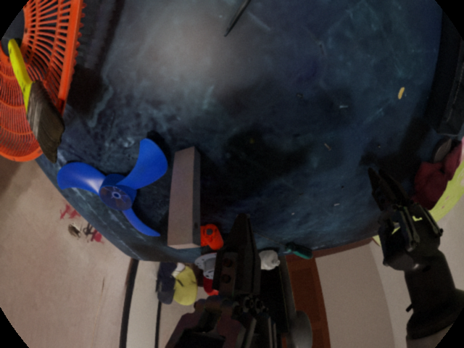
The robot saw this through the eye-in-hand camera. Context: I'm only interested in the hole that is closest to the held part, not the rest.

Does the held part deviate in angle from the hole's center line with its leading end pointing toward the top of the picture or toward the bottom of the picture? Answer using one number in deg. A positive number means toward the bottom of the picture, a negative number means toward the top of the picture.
5
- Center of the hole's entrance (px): [196, 226]
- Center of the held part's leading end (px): [236, 219]
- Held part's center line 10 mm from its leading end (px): [248, 215]
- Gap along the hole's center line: 34.3 mm
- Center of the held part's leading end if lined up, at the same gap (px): [236, 219]
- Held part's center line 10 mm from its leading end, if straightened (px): [249, 216]
